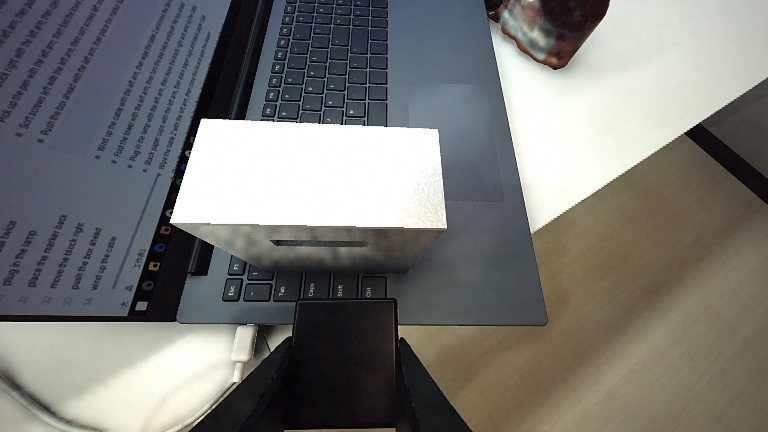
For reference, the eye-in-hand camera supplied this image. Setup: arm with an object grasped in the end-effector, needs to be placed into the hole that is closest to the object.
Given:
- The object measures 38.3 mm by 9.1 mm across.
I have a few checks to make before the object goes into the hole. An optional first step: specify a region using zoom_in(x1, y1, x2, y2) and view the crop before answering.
zoom_in(180, 112, 500, 432)
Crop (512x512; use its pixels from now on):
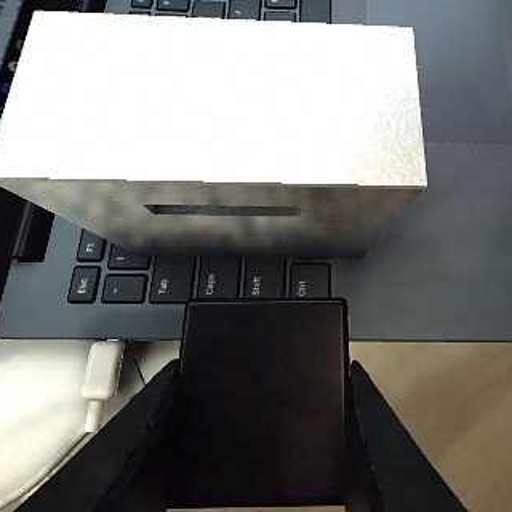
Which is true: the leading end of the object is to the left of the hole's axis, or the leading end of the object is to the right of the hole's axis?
right
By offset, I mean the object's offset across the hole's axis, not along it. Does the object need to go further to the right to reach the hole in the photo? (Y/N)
N
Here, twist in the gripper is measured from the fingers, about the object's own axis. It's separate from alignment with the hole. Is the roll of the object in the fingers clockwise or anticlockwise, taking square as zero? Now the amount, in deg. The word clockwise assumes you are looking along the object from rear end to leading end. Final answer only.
anticlockwise, 1.5°
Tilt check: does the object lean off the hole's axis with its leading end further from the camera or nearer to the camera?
further
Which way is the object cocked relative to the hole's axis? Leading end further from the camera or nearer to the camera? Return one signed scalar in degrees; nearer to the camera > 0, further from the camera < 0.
-3.1
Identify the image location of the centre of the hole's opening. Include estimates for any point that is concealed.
(225, 210)
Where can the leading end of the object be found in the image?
(268, 299)
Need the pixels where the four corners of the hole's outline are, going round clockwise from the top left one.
(141, 204), (301, 207), (301, 216), (153, 214)
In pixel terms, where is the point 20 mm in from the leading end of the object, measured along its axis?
(264, 392)
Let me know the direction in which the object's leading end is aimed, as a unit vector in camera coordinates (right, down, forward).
[-0.01, -0.91, 0.41]
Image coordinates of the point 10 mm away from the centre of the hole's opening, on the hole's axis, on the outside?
(222, 249)
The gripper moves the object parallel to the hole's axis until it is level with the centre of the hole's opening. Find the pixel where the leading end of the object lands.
(272, 212)
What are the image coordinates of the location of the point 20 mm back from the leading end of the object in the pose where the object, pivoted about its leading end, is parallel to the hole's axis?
(264, 391)
